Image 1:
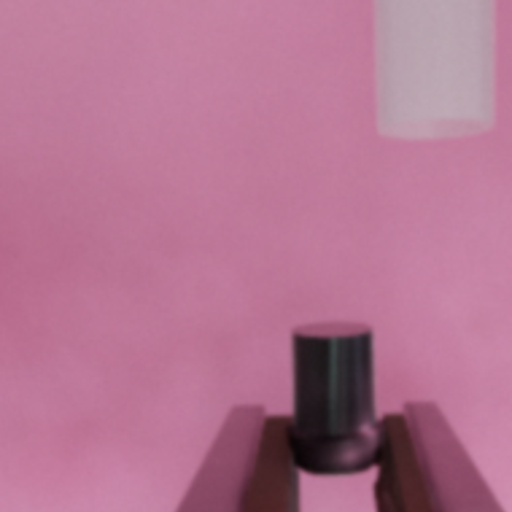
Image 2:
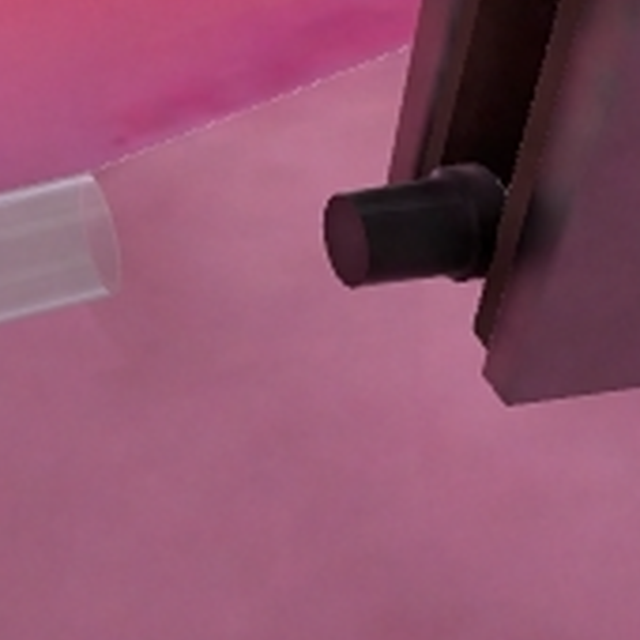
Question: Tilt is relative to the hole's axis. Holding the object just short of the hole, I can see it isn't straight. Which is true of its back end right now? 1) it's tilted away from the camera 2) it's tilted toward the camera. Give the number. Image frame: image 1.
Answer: 1
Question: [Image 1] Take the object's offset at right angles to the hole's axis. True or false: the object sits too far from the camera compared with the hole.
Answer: False
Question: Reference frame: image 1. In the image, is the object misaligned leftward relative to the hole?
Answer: Yes
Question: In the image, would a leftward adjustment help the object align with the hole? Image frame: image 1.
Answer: No
